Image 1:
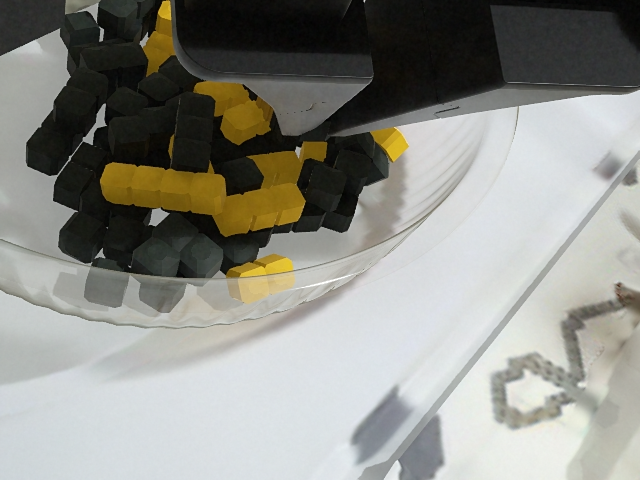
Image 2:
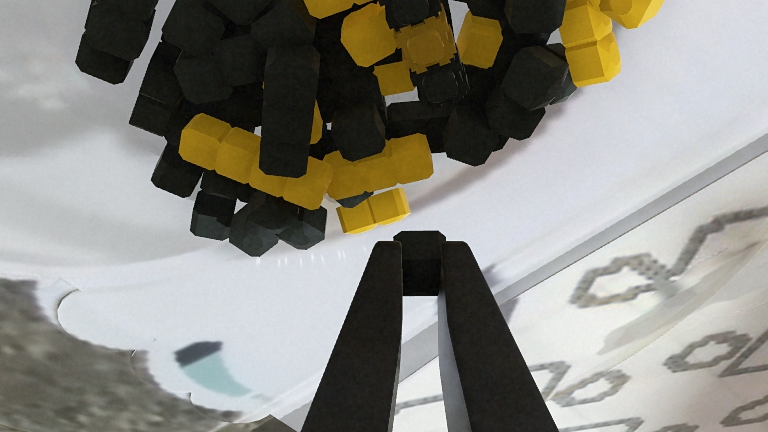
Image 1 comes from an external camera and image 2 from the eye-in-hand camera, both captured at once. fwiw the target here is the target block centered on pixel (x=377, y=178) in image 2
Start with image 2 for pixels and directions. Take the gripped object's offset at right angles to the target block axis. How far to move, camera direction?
2.1 mm away from the camera.

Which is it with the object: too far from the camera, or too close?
Too close to the camera, 2.1 mm.

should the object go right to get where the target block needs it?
no

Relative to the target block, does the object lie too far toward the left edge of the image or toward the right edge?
It lies too far toward the right edge.
